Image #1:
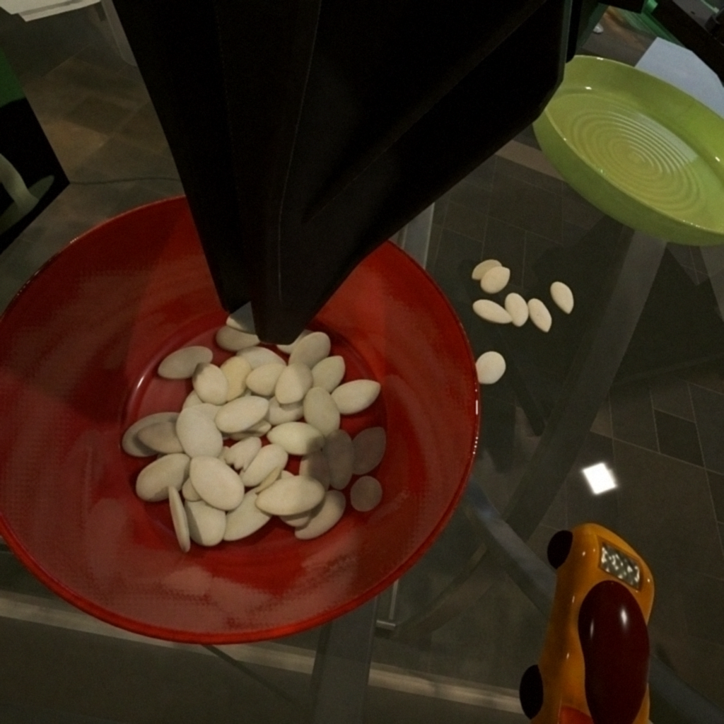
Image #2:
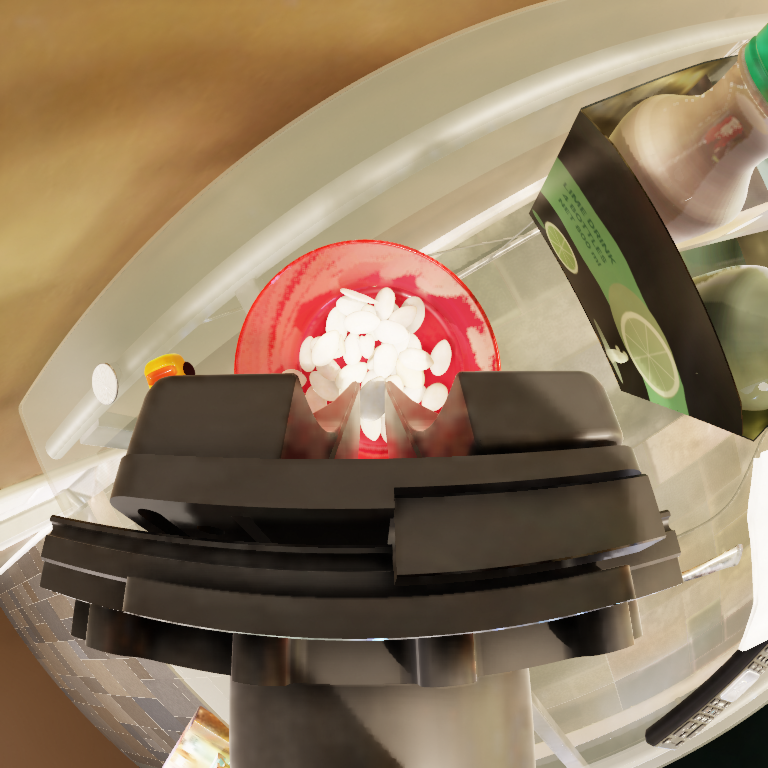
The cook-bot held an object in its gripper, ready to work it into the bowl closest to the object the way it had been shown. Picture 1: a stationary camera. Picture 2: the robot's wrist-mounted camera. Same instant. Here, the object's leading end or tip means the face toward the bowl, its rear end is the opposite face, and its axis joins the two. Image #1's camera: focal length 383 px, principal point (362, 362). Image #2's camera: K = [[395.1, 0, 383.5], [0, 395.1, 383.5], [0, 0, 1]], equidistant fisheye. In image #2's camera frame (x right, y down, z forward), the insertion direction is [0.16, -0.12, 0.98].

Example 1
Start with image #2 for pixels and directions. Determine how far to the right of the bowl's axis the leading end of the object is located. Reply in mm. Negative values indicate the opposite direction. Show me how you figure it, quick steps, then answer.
Leading end at (373, 398), bowl at (357, 380)
Gap along the axis ≈ 2.9 mm
Pushed straight in, it lands at (375, 397)
Its miss has a component of 17.8 px to the right
Scale that way ≈ 2.36 px/mm
Offset = 17.8 / 2.36 = 7.5 mm
So: 7.5

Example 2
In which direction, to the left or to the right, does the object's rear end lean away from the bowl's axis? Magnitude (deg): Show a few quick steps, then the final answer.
Leading end at (373, 398)
10 mm back along its center line: (370, 403)
If it were straight, that would be at (369, 402)
The difference has a component of 1.8 px to the right
At about 2.57 px/mm, that's 1.8 / 2.57 = 0.7 mm
Its rear end leans asin(0.7 / 10) = 4° that way, so its leading end points to the left
So: right, 4°

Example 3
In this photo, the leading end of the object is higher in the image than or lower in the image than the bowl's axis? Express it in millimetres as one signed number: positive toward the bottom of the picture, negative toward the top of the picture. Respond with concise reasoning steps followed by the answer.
Leading end at (373, 398), bowl at (357, 380)
Gap along the axis ≈ 2.9 mm
Pushed straight in, it lands at (375, 397)
Its miss has a component of 16.4 px toward the bottom of the picture
Scale that way ≈ 2.39 px/mm
Offset = 16.4 / 2.39 = 6.9 mm
So: 6.9
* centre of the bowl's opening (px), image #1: (264, 358)
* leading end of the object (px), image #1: (266, 317)
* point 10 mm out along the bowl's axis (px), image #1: (264, 338)
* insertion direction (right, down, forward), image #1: [-0.22, 0.44, 0.87]
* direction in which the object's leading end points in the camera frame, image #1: [-0.20, 0.51, 0.83]
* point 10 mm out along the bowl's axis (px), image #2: (351, 383)
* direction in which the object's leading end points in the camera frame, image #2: [0.10, -0.16, 0.98]
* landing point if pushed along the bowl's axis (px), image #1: (266, 323)
